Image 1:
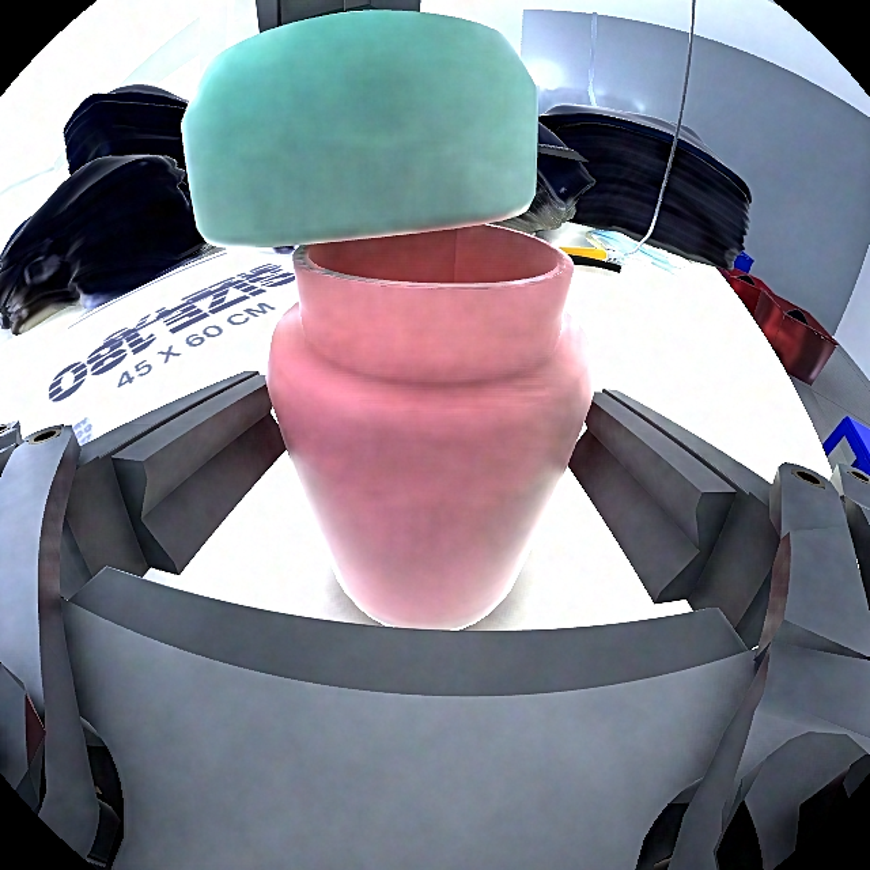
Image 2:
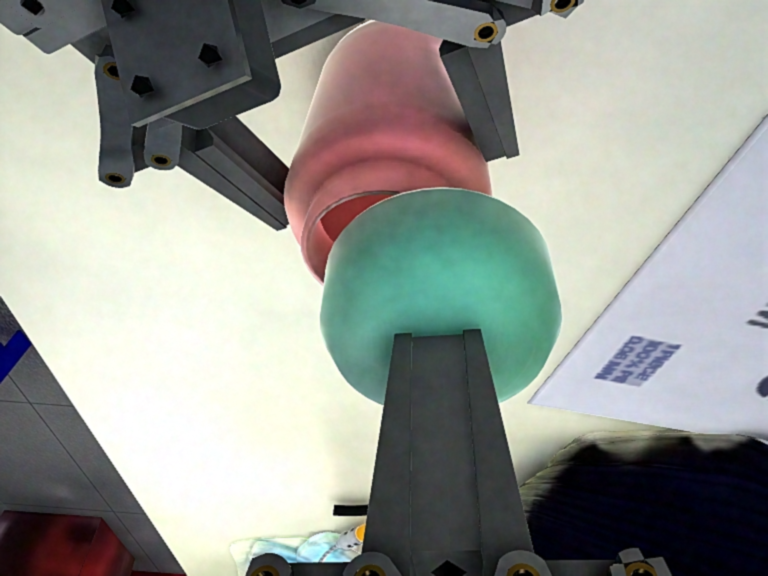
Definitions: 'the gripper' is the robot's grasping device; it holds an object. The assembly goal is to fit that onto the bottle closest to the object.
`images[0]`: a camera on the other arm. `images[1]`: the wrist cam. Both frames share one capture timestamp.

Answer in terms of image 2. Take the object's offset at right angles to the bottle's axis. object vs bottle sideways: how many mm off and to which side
18.4 mm, right
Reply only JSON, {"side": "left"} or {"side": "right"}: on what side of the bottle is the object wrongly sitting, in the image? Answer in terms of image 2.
{"side": "right"}
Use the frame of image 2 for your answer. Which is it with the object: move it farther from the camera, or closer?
Move it closer to the camera, 2.1 mm.
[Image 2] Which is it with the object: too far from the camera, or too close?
Too far from the camera, 2.1 mm.
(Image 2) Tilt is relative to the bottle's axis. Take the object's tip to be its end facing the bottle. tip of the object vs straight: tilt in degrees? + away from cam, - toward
+4°
